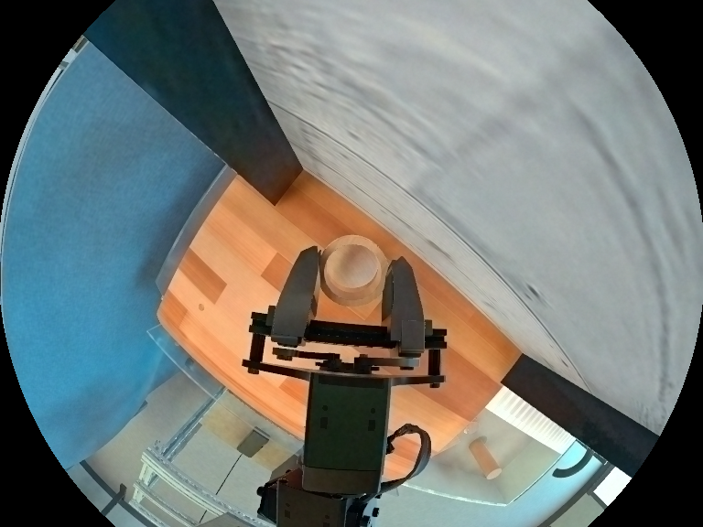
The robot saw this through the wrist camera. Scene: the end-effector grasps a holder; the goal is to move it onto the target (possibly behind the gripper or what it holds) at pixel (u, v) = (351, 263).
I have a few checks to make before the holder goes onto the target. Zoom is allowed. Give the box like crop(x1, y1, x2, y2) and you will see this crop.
crop(310, 210, 410, 310)
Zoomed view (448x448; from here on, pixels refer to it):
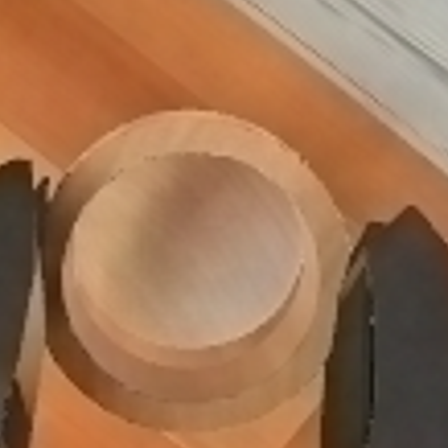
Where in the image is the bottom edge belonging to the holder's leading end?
(187,397)
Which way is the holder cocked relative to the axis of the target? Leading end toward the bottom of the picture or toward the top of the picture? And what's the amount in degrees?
7.6° up
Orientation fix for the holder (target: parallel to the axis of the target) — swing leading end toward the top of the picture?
no
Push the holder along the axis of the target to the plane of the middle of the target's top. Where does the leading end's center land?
(186,247)
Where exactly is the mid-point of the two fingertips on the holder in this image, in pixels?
(199,206)
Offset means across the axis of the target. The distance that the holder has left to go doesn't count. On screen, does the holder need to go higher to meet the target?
Yes
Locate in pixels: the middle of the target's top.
(187,239)
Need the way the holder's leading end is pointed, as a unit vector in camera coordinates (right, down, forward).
[-0.02, -0.18, 0.98]
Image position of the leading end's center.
(188,257)
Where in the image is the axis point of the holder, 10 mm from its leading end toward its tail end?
(190,272)
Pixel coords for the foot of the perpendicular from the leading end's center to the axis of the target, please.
(189,247)
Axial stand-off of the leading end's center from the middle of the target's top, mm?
Can't tell exactly when looking along the axis: about 15 to 34 mm. A side view would settle it.
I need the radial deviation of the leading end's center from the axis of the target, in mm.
1.3
